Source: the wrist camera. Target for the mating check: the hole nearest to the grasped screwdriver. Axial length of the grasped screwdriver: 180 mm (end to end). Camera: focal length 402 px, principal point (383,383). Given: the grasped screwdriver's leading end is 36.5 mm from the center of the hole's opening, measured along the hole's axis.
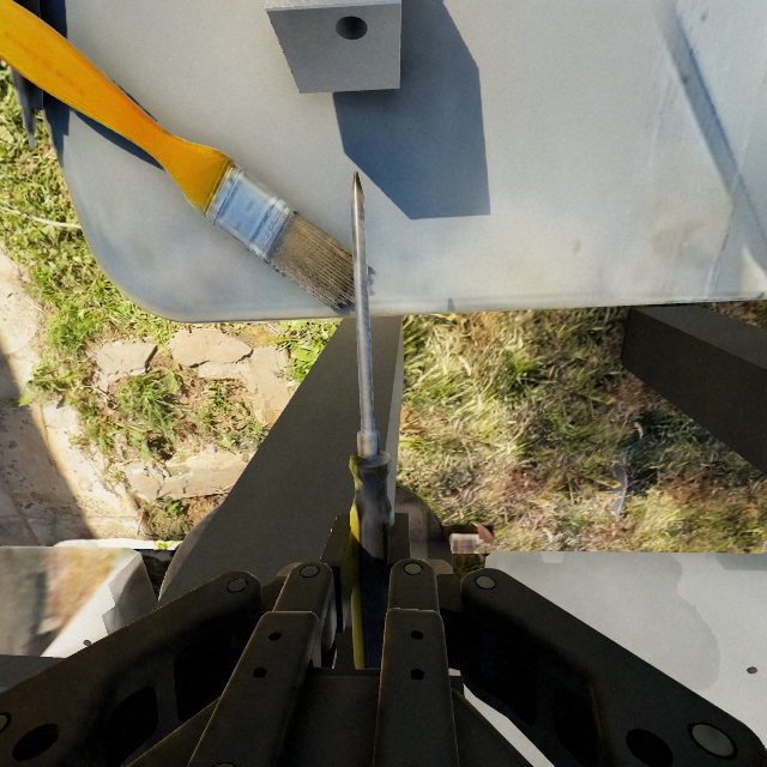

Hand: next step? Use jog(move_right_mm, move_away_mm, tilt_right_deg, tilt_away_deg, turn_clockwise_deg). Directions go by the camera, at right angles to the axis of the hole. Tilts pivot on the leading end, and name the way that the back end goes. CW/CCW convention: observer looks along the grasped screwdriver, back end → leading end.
jog(0.4, -5.6, 0, -1, 0)
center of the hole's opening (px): (351,28)
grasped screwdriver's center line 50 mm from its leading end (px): (362,332)
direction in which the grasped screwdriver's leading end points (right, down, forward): [-0.03, -0.99, -0.17]
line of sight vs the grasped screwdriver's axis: 72°
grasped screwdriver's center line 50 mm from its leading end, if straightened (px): (362,332)
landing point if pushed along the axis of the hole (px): (350,41)
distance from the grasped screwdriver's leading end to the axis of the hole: 5.6 mm
